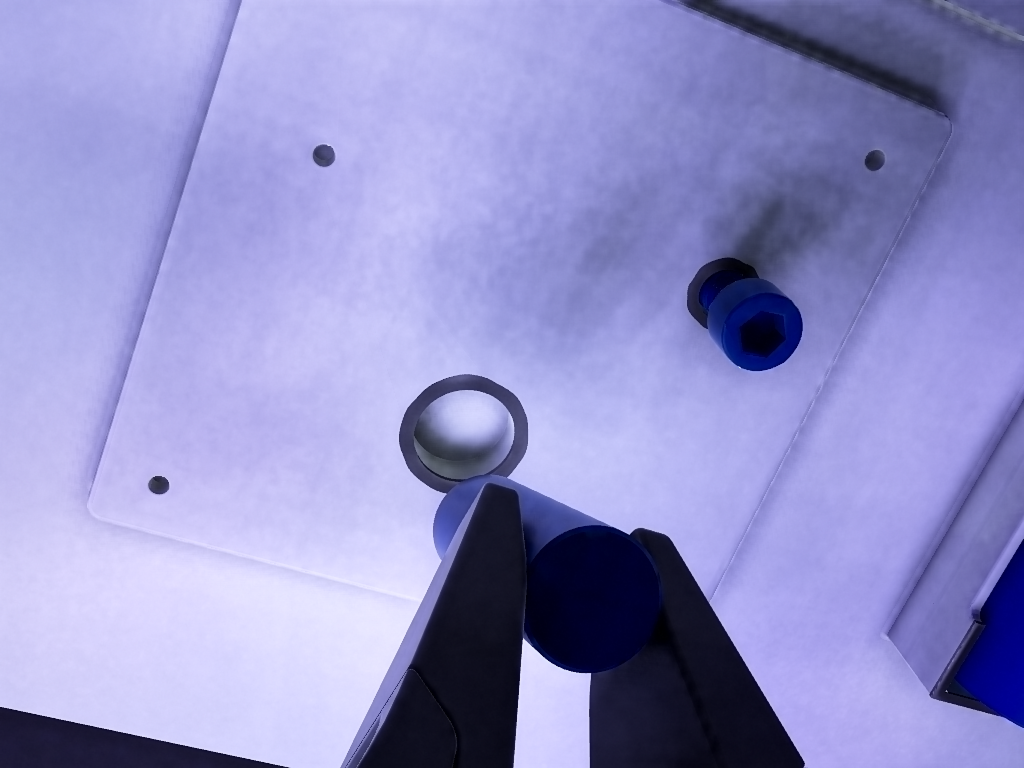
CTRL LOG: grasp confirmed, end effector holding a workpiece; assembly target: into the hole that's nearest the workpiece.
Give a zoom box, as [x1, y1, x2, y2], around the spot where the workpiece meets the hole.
[160, 148, 780, 768]
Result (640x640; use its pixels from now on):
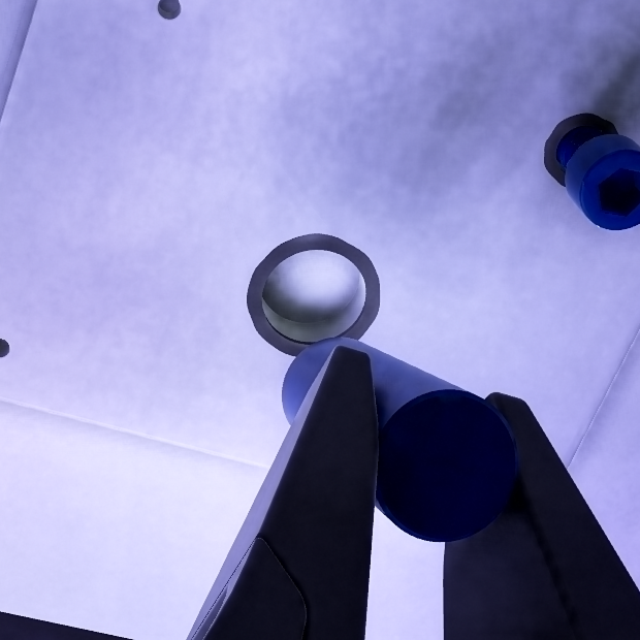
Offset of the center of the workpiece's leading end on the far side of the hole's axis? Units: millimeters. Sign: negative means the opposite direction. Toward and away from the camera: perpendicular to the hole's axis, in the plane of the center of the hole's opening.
0
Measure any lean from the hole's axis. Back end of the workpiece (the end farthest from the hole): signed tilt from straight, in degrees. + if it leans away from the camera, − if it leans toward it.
-19°
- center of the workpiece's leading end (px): (336, 393)
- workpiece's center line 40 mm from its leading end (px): (421, 449)
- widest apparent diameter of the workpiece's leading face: 114 px
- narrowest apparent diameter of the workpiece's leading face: 108 px
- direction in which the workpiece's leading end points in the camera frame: [-0.25, -0.04, 0.97]
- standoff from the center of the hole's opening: 30 mm
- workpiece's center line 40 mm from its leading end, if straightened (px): (381, 571)
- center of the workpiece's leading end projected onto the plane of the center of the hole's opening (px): (313, 301)
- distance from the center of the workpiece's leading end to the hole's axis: 1 mm
